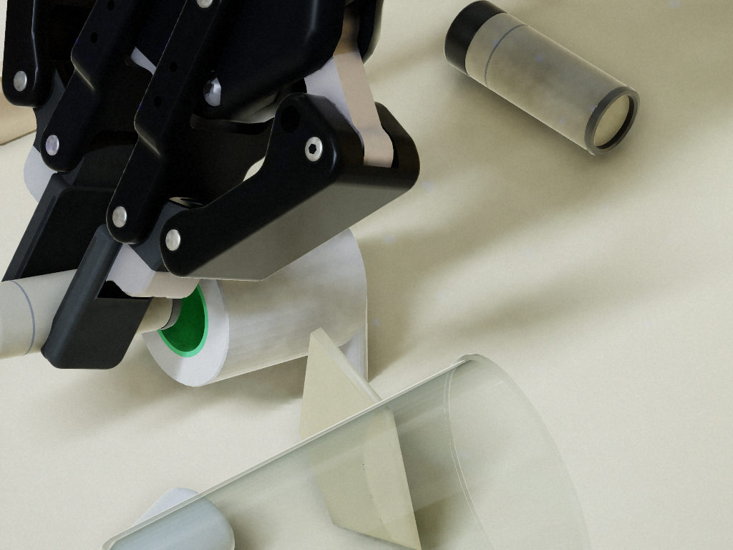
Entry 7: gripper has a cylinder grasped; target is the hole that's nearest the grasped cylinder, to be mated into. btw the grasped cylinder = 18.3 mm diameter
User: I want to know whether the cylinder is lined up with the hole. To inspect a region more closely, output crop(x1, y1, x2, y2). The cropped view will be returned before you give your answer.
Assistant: crop(0, 140, 310, 450)
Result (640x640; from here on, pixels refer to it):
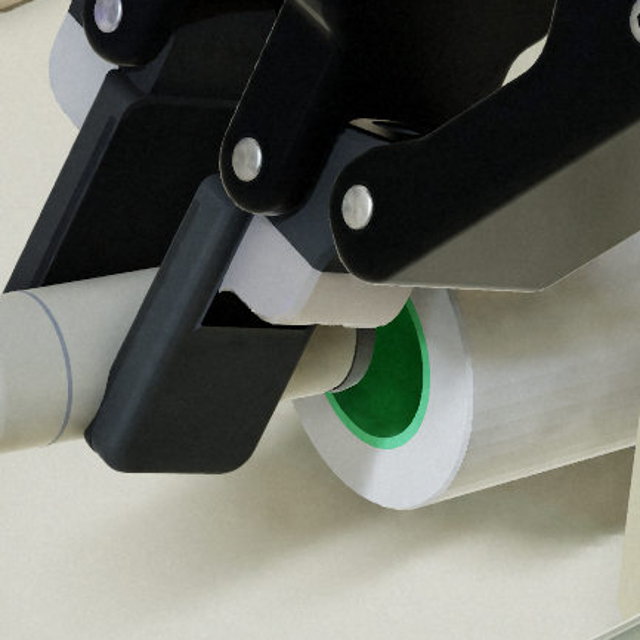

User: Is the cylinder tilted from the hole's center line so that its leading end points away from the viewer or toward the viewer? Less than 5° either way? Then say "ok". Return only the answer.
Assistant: ok

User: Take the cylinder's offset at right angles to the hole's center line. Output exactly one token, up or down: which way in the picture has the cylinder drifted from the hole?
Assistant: up

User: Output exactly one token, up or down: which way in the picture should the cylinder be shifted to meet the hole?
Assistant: down

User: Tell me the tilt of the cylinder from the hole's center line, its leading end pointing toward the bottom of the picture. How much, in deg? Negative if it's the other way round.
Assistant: 3.7

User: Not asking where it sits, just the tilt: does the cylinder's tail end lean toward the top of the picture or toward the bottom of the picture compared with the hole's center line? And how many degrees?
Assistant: Up, 3.7°

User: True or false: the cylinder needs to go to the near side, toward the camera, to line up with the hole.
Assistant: False

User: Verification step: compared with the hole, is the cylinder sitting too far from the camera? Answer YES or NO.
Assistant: NO

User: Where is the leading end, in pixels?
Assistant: [334, 313]

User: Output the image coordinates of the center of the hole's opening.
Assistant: [368, 349]

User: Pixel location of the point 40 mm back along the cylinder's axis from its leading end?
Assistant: [43, 366]

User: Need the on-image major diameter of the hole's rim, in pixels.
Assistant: 181 px

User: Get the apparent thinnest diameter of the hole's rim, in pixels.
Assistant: 101 px

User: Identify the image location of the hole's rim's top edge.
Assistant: [345, 261]

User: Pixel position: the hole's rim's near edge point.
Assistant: [418, 336]

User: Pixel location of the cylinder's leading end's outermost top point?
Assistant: [318, 238]

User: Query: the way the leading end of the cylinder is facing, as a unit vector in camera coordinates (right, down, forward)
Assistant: [0.79, -0.15, 0.60]

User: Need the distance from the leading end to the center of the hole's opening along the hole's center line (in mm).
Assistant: 4.3 mm

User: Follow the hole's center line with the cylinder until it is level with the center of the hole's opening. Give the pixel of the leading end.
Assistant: [363, 306]

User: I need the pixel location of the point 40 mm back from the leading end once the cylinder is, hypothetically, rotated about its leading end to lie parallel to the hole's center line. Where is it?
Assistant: [51, 387]
